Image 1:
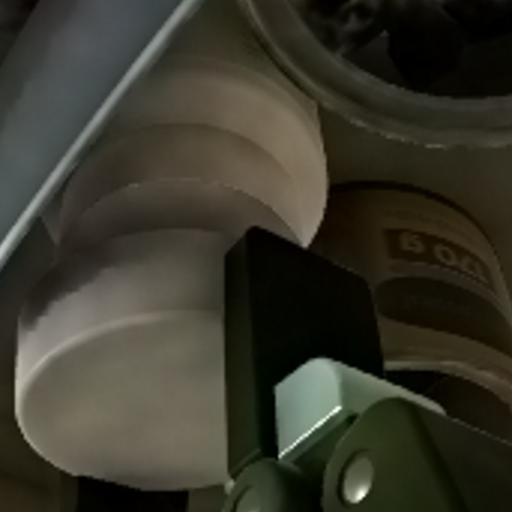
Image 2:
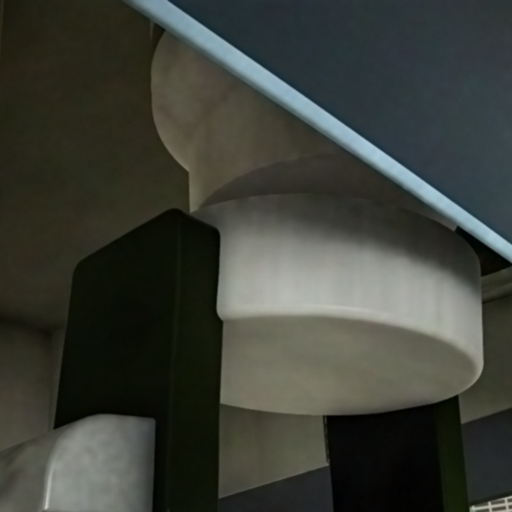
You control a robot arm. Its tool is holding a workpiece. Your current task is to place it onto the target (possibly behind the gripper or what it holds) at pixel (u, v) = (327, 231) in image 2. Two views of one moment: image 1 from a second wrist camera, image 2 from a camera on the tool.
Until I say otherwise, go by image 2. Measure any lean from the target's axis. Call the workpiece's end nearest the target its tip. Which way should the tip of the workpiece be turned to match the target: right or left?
Left

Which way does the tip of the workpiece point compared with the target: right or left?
Right

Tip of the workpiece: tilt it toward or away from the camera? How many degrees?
Away, 2°

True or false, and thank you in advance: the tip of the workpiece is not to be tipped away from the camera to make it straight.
False

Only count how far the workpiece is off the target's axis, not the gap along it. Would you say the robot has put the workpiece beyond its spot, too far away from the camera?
No

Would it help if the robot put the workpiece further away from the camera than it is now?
Yes

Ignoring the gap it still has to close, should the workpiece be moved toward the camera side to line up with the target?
No

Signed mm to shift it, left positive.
-2.0 mm

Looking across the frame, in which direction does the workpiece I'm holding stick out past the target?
To the left.

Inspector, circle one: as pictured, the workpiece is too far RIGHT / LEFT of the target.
Left
